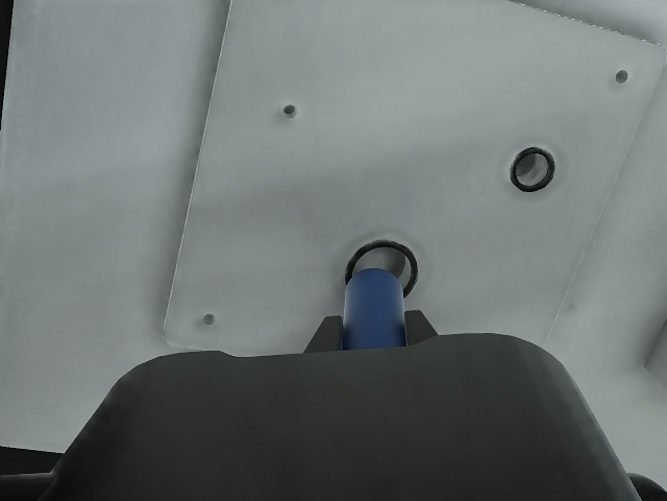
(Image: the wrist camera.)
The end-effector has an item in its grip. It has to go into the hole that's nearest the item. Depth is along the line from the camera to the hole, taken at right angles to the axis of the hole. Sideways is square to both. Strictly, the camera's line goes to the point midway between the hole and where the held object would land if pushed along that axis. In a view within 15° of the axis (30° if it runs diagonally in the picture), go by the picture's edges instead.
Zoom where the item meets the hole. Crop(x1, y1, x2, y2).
crop(260, 220, 400, 360)
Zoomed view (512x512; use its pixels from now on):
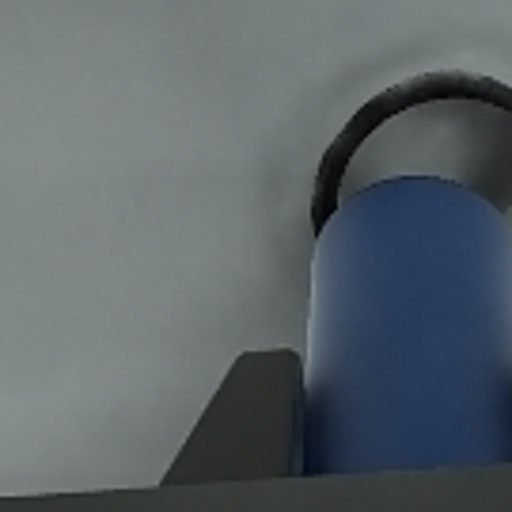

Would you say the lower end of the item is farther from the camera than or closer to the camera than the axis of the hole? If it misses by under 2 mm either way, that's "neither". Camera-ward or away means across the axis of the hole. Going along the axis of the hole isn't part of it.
neither

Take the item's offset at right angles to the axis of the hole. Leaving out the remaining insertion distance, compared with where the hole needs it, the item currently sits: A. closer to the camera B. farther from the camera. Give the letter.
B

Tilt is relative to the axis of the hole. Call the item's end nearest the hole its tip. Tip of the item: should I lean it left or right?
Left.

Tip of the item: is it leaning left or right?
Right.
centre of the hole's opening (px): (445, 200)
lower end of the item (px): (416, 267)
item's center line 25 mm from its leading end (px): (419, 442)
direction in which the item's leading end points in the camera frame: [0.04, -0.41, 0.91]
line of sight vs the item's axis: 27°
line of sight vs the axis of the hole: 29°
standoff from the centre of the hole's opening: 5.8 mm
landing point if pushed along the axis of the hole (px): (401, 232)
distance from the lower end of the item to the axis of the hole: 4.2 mm
